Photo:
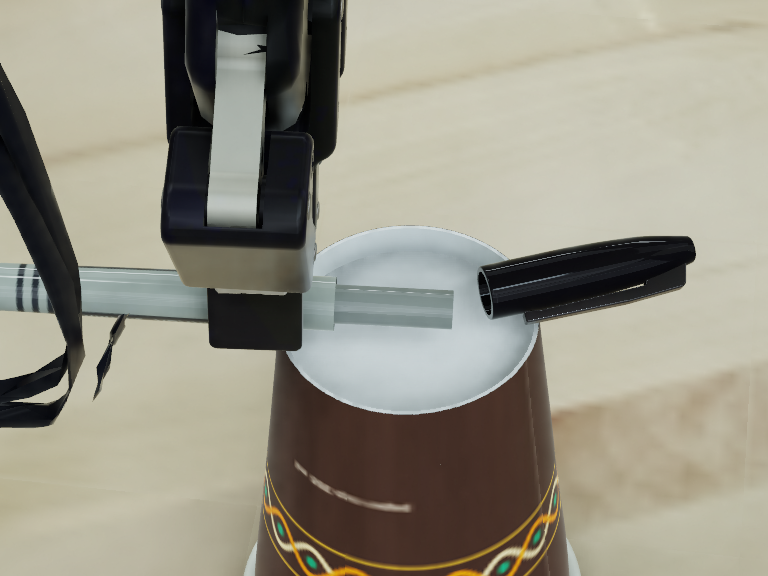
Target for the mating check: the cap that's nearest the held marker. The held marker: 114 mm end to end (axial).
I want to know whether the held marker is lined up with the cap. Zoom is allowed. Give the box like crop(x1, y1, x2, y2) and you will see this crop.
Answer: crop(280, 160, 560, 440)
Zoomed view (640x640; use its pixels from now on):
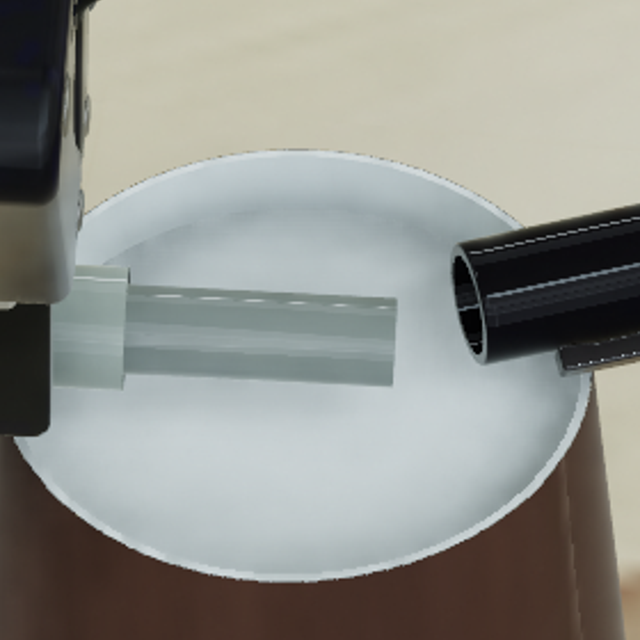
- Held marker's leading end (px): (394, 343)
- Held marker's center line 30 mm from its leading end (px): (93, 327)
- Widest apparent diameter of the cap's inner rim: 101 px
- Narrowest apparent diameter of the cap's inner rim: 22 px
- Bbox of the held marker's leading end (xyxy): [392, 298, 397, 387]
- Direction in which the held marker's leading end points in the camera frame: [1.00, 0.05, -0.01]
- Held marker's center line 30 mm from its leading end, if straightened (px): (103, 406)
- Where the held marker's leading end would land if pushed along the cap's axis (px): (487, 322)
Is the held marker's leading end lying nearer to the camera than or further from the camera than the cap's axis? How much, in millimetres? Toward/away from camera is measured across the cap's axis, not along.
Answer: Nearer, 7.1 mm
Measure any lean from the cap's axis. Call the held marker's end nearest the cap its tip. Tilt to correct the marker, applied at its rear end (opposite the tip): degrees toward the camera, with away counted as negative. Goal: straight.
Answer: 10°
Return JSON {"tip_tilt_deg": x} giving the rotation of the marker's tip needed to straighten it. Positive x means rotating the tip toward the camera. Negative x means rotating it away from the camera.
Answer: {"tip_tilt_deg": -10}
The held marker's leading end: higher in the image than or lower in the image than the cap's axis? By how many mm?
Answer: Lower, 2.1 mm
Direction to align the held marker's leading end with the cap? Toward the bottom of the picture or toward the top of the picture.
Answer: Up
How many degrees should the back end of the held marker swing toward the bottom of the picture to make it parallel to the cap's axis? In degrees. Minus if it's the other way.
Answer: 15
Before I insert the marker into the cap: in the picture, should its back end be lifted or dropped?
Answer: Dropped
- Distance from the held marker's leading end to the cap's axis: 7.4 mm
